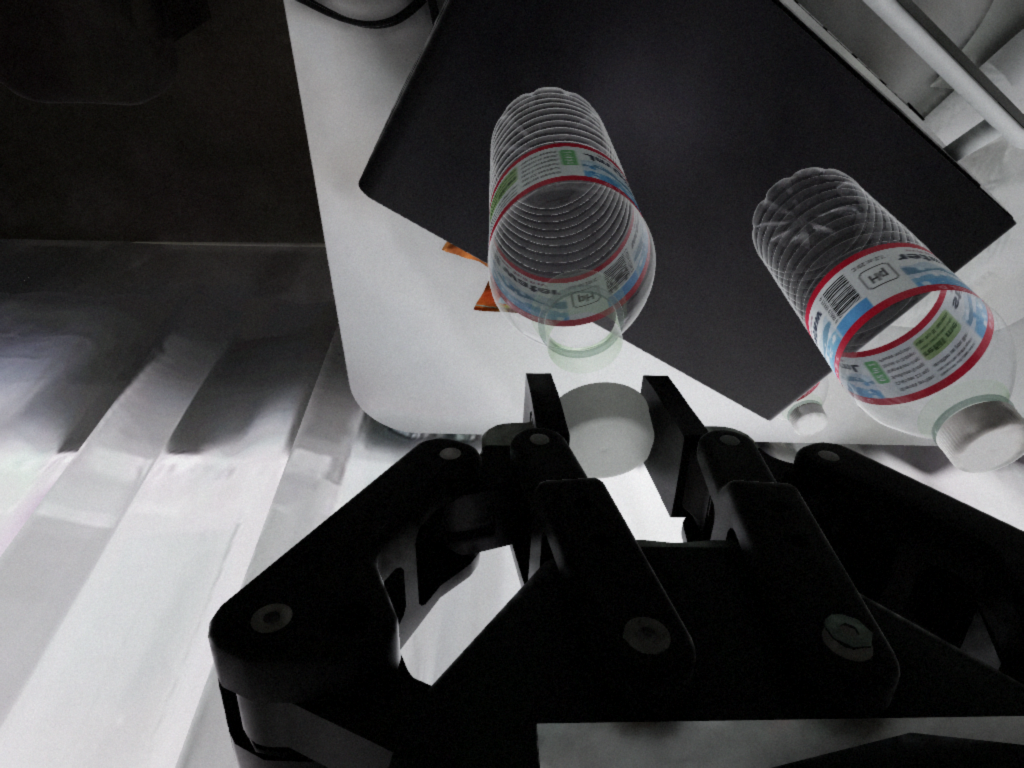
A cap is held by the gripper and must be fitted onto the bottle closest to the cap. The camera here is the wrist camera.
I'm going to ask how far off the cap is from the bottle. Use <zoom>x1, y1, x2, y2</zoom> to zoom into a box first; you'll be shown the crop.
<zoom>460, 280, 730, 550</zoom>
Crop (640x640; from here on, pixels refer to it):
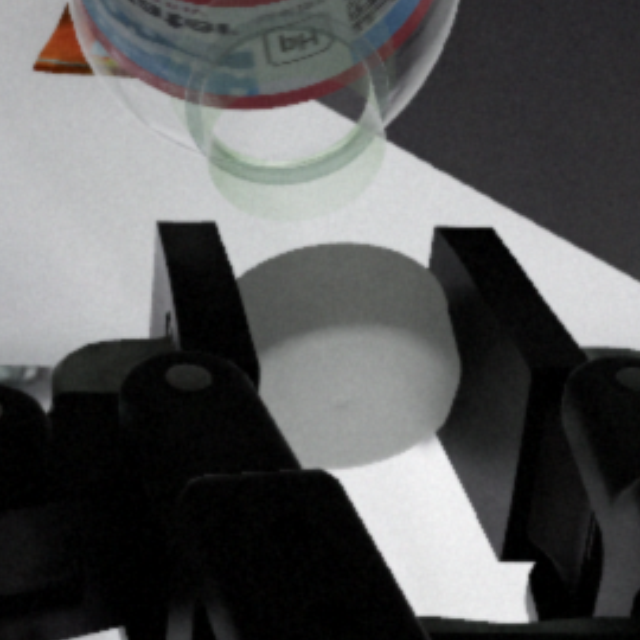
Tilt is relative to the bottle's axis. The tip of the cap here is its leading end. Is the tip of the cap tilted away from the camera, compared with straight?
No
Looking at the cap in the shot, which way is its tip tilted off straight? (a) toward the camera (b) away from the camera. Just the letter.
a
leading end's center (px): (326, 326)
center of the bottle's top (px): (287, 105)
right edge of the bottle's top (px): (390, 86)
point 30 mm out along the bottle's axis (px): (311, 243)
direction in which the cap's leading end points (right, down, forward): [-0.04, -0.71, 0.70]
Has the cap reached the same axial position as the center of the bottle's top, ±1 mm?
no
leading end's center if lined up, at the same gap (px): (326, 328)
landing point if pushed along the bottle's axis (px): (287, 103)
